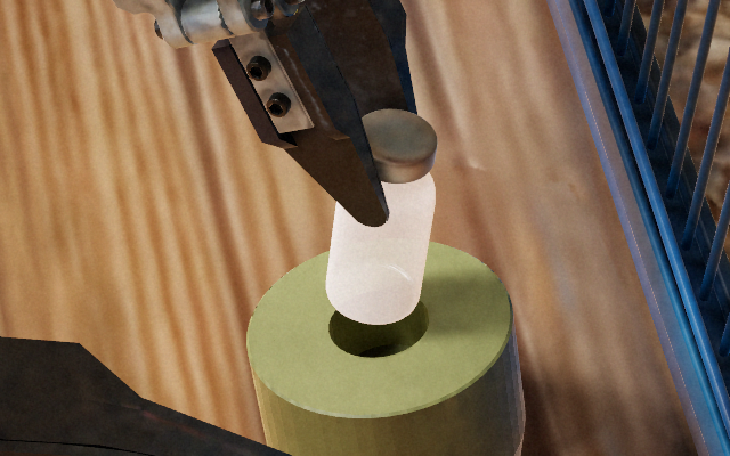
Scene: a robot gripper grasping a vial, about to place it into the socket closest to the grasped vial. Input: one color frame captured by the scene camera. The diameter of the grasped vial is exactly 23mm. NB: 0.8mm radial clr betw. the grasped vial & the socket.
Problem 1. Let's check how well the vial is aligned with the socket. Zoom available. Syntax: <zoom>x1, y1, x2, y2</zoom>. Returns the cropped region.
<zoom>140, 36, 560, 456</zoom>
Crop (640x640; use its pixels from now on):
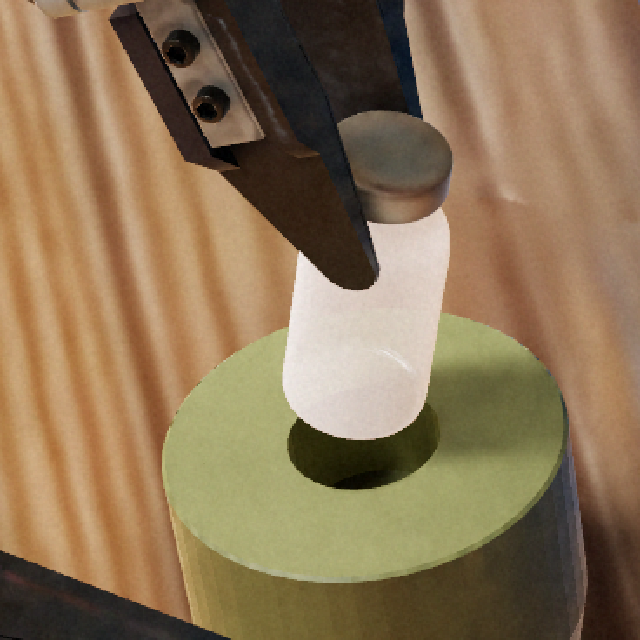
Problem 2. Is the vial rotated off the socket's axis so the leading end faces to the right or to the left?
Left
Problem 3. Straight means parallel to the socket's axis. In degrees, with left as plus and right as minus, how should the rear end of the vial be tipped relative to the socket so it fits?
+13°
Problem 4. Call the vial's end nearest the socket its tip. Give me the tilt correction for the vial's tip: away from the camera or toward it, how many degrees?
Toward the camera, 5°
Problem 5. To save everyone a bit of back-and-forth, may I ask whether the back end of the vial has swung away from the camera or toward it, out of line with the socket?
Toward
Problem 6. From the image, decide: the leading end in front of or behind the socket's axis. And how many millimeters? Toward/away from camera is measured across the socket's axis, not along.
Behind, 4.5 mm
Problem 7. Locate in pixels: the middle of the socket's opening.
(363, 437)
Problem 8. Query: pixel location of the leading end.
(353, 393)
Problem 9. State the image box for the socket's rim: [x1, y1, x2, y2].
[287, 386, 440, 489]
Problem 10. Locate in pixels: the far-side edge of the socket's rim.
(355, 387)
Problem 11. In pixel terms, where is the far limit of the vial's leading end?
(346, 343)
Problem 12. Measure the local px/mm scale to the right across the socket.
6.2
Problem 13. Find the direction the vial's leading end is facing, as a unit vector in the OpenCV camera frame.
[-0.10, 0.73, 0.68]
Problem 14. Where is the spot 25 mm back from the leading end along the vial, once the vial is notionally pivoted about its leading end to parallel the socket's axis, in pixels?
(333, 273)
